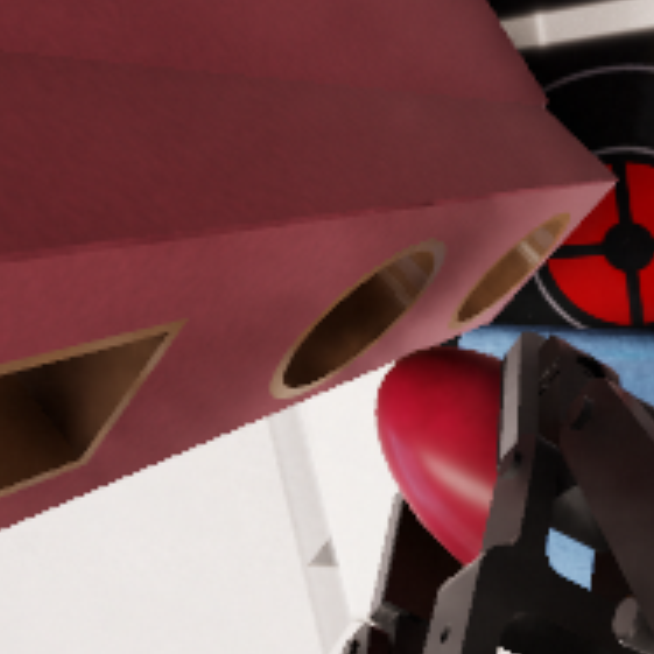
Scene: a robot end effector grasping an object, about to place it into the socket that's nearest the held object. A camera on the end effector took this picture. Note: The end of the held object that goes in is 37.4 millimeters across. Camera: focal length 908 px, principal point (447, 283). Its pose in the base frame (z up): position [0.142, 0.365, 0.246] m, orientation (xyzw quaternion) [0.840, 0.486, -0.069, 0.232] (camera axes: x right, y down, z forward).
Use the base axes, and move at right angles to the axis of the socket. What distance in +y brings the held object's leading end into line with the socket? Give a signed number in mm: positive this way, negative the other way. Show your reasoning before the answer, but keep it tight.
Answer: Move right ≈ 2.0 mm, along [-0.17, 0.81, -0.56]
Move away from the camera ≈ -12.3 mm, along [0.35, -0.48, -0.80]
y: 2.0 × 0.81 + -12.3 × -0.48 = 7.5 mm
Final answer: 7.5
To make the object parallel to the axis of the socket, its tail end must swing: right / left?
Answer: Left
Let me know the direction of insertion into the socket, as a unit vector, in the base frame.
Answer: [-0.92, -0.33, -0.20]
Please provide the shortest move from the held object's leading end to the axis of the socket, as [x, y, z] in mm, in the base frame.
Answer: [-4.6, 7.5, 8.8]
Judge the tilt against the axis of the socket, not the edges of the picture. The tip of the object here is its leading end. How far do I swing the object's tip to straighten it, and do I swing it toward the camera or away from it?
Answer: 8°, away from the camera
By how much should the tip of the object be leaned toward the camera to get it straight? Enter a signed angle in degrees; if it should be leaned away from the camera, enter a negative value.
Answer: -8°
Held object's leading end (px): (390, 367)
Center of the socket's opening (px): (361, 320)
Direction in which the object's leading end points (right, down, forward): [-0.75, -0.66, 0.08]
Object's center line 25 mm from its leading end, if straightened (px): (471, 458)
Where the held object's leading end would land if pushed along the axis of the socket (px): (364, 338)
